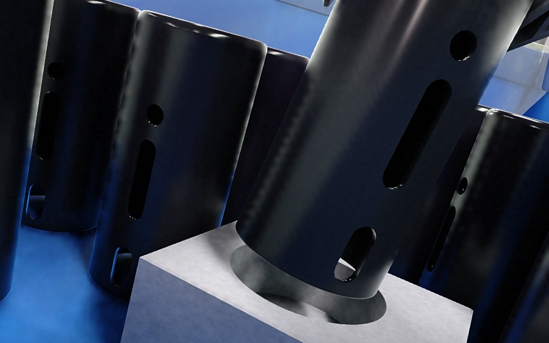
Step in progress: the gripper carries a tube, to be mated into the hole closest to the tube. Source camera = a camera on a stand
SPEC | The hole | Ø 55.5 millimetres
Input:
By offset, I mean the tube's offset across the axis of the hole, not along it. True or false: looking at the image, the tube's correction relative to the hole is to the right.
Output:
True
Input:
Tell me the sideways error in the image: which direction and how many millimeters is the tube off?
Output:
Left, 3 mm
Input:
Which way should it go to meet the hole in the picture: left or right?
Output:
Right
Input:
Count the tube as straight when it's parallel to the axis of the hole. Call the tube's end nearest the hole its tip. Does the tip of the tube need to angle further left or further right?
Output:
Further right
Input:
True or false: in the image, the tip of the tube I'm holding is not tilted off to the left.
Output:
False
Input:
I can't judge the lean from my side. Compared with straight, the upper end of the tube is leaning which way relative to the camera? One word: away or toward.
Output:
away
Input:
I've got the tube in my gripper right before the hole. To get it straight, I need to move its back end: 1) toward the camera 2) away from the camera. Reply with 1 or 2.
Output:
1
